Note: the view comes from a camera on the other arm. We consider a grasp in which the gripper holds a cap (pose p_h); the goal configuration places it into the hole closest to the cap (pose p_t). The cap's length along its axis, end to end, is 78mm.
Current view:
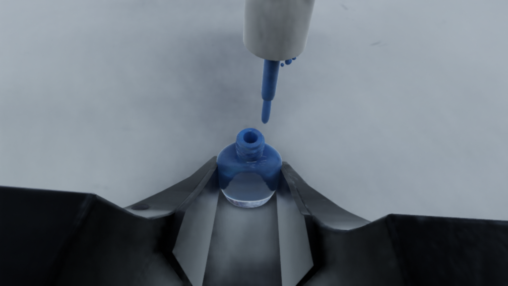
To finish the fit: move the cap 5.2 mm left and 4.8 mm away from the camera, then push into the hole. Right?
Yes. It's already straight, so go ahead.
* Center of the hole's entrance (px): (250, 137)
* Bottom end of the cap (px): (264, 122)
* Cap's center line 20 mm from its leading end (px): (269, 81)
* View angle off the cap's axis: 39°
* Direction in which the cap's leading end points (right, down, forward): [-0.04, 0.57, 0.82]
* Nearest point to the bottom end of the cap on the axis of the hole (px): (251, 111)
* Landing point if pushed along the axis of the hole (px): (261, 147)
